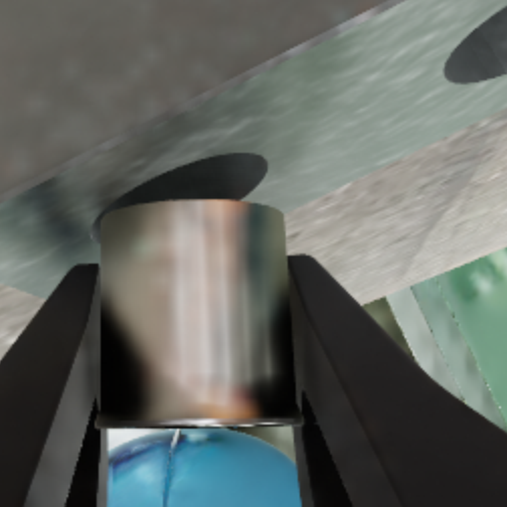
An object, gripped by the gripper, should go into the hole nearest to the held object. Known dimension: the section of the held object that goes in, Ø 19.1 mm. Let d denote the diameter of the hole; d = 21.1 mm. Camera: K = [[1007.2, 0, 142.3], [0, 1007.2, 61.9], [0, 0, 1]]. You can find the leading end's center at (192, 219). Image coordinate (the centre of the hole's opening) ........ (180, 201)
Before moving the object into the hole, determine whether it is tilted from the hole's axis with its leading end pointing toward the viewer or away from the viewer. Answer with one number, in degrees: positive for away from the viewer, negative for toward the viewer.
-5
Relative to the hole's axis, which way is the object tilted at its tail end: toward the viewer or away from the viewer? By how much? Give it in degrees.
5 deg away
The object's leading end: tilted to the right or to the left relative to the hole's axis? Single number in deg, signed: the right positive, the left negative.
21
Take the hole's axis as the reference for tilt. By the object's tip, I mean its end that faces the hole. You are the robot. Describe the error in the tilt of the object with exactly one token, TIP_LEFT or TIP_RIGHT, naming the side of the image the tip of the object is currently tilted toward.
TIP_RIGHT
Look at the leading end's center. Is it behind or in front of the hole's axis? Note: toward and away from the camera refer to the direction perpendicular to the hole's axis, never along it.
in front
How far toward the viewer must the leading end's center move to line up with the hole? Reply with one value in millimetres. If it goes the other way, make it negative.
-4.8
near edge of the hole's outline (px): (167, 171)
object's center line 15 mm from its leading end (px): (197, 369)
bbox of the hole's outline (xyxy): [90, 152, 268, 246]
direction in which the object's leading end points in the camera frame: [-0.02, -0.94, 0.35]
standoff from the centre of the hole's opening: 3.8 mm
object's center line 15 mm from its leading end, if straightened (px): (250, 355)
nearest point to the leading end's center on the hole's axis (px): (193, 232)
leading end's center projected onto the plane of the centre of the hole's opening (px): (178, 187)
